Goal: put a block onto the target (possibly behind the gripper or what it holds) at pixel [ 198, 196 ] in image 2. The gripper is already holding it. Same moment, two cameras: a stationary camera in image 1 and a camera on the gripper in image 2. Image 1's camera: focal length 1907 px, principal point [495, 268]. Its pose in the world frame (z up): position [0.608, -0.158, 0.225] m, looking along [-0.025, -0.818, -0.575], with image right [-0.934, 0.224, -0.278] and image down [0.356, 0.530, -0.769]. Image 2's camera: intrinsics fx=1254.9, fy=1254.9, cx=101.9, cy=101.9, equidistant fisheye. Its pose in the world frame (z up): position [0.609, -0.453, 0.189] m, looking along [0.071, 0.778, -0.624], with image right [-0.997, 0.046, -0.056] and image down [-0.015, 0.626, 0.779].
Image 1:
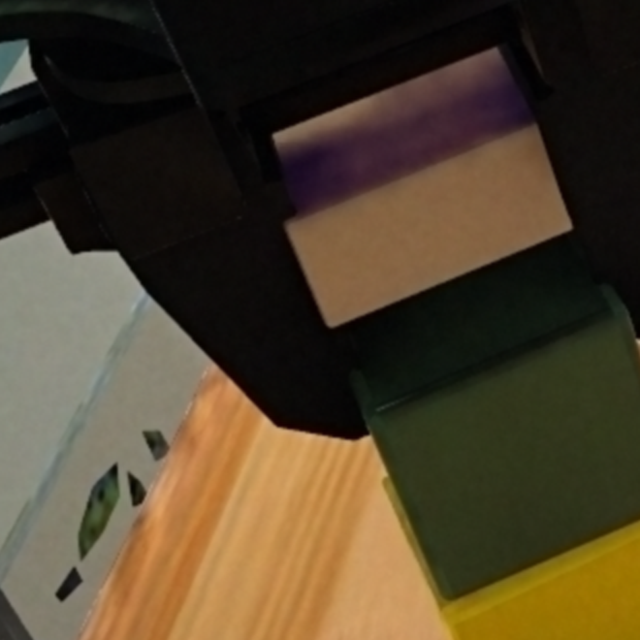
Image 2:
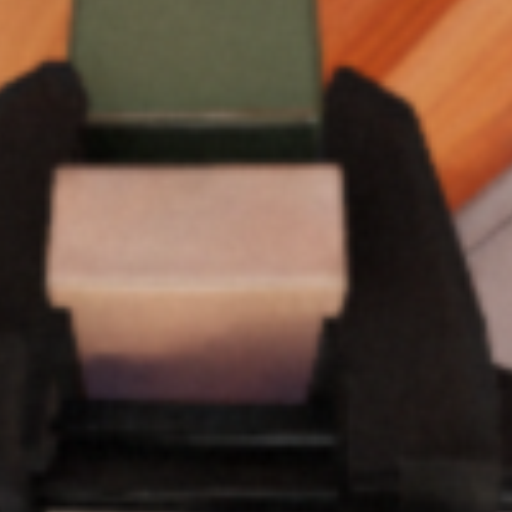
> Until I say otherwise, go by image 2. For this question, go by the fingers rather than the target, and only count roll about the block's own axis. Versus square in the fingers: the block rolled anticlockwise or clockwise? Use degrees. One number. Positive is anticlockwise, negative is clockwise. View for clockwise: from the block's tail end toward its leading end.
2
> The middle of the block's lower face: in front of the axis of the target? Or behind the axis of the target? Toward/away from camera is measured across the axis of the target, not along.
In front
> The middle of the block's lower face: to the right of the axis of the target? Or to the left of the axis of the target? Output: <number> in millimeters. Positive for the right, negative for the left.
0
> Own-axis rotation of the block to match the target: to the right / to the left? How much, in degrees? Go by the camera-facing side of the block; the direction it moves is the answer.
1 deg left
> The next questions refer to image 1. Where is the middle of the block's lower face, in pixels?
[430, 206]
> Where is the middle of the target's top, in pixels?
[459, 290]
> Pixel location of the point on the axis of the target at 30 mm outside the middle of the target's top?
[373, 63]
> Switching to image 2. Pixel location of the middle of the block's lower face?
[200, 235]
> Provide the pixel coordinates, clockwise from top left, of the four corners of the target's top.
[57, 123], [329, 118], [318, 259], [87, 261]
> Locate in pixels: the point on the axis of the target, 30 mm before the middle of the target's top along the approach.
[193, 426]
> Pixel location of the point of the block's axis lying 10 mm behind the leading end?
[198, 313]
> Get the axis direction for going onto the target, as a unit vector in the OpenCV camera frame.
[0.06, -0.78, 0.62]
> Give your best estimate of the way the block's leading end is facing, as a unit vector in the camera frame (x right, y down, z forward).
[0.06, -0.79, 0.60]
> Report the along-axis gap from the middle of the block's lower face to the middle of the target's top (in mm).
9
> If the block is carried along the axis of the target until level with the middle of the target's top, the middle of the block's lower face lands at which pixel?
[200, 173]
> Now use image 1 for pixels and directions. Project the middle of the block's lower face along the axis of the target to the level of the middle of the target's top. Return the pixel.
[452, 266]
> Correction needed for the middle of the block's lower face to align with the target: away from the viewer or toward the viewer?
Toward
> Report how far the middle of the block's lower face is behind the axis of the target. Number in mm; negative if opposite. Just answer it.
5
